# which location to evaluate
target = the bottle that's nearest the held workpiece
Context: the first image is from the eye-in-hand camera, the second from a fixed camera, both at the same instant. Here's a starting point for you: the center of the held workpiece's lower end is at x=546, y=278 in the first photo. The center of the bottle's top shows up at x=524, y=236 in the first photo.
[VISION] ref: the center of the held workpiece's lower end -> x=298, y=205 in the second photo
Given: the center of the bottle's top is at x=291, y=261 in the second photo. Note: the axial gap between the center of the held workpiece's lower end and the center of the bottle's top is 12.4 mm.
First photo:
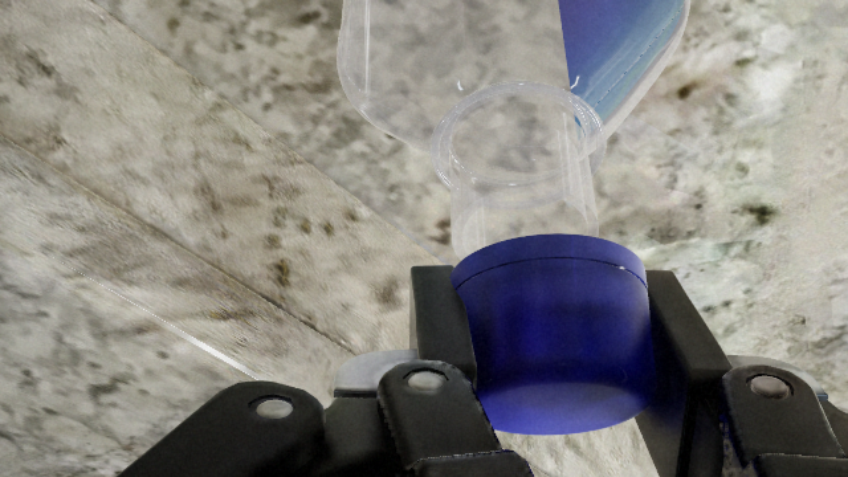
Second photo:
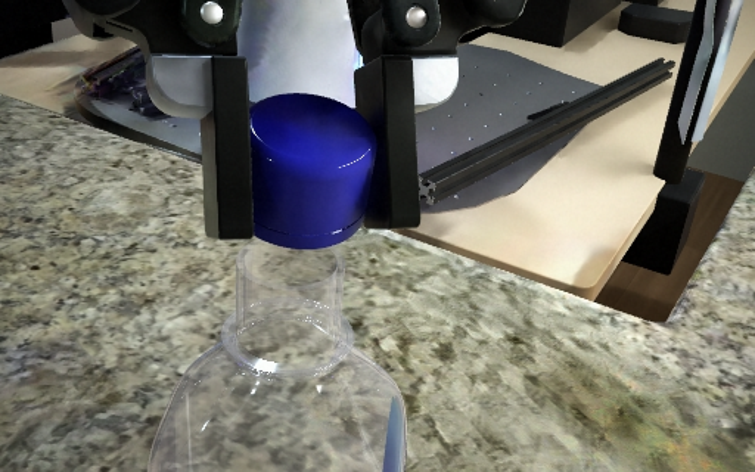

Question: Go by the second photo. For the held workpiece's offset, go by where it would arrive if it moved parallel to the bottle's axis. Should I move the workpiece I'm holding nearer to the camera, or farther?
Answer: I should move it nearer.
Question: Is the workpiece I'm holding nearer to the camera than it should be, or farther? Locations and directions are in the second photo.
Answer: It's farther than it should be.
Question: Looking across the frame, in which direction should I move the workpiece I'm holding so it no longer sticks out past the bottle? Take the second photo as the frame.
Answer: To the left.
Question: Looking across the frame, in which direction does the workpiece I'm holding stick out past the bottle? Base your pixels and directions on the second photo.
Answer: To the right.
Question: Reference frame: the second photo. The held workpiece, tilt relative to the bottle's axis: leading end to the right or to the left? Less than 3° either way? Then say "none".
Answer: left
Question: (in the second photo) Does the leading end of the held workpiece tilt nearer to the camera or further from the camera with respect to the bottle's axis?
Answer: further
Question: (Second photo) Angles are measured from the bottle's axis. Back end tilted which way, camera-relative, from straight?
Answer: Toward the camera.
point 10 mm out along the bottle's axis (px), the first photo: x=528, y=282
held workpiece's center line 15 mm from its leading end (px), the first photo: x=552, y=366
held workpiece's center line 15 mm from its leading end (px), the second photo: x=305, y=152
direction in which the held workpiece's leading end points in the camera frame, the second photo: [-0.16, 0.75, 0.64]
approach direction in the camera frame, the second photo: [-0.09, 0.87, 0.49]
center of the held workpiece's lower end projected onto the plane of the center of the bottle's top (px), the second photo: x=295, y=251
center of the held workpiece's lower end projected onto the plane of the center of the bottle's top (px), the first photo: x=540, y=220
